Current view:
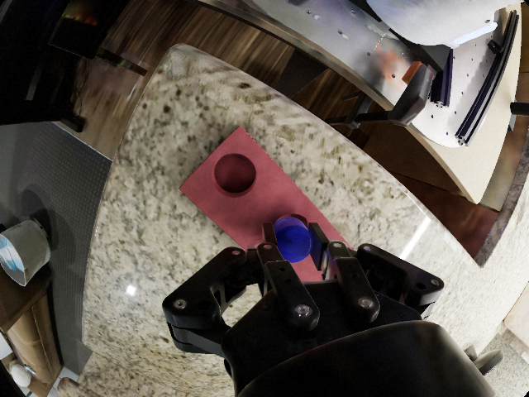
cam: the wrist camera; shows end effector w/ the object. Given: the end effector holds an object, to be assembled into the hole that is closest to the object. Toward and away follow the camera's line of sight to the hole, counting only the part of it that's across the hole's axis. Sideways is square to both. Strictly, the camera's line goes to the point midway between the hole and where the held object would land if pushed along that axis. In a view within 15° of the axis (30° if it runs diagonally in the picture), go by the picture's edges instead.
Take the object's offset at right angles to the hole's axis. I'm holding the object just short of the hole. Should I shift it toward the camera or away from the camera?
I should shift it away from the camera.

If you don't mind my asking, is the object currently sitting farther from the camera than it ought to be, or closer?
closer

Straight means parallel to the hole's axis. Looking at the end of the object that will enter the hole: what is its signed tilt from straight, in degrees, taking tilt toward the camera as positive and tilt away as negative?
-5°

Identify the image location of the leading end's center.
[288, 235]

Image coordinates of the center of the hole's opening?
[291, 232]

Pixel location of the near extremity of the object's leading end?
[281, 218]

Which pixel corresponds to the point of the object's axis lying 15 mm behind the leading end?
[291, 241]

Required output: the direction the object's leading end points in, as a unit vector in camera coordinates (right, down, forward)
[-0.06, -0.18, 0.98]

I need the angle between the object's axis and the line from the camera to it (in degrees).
22

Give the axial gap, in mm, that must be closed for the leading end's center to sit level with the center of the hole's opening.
8.0 mm

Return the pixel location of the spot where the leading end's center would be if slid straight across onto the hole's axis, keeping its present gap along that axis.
[293, 237]

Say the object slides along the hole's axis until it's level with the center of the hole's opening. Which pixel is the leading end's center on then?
[286, 231]

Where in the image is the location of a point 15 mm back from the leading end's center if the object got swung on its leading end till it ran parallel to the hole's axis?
[291, 243]
